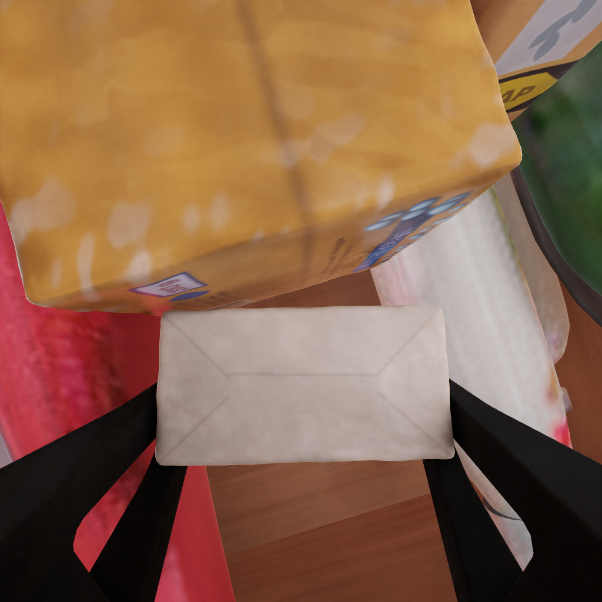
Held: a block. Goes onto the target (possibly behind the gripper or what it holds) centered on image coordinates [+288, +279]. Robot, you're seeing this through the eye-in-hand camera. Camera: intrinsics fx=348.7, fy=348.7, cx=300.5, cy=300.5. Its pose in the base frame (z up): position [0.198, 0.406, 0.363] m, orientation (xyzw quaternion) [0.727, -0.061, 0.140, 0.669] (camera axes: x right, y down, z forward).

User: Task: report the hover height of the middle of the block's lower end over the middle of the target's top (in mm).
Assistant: 12 mm

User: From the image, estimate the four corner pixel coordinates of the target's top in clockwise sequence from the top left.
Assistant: (39, 314), (518, 176), (383, 266), (195, 321)

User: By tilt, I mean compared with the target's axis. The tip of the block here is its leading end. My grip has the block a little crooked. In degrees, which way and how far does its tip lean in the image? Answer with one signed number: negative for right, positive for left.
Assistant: -15.3°

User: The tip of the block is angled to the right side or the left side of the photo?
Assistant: It is angled to the right side.

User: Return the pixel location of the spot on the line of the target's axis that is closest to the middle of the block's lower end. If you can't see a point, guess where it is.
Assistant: (300, 317)

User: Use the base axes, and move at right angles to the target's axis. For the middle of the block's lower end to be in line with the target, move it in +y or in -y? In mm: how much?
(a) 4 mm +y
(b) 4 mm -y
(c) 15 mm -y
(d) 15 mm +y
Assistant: d

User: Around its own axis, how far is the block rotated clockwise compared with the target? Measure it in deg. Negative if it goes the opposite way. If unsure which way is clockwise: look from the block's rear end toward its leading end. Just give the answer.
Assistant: -1.2

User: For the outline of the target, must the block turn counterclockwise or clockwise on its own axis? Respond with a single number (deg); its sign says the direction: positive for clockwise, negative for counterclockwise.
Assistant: 1.2

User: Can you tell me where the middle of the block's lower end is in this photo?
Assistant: (301, 317)

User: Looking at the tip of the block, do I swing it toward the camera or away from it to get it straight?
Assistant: Toward

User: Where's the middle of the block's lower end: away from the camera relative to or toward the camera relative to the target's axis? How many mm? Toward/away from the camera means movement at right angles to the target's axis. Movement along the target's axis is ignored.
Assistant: Unclear from this view: probably between 8 mm away and 18 mm away. I'd look again from closer, or from another side.

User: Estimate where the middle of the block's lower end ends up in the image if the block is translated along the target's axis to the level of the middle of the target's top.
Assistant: (292, 284)

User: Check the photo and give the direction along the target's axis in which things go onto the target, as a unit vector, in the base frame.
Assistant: [0.00, 0.00, -1.00]

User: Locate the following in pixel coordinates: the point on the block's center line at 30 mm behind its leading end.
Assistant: (303, 407)

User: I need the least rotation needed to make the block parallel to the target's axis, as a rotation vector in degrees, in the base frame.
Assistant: [3, 16, 0]
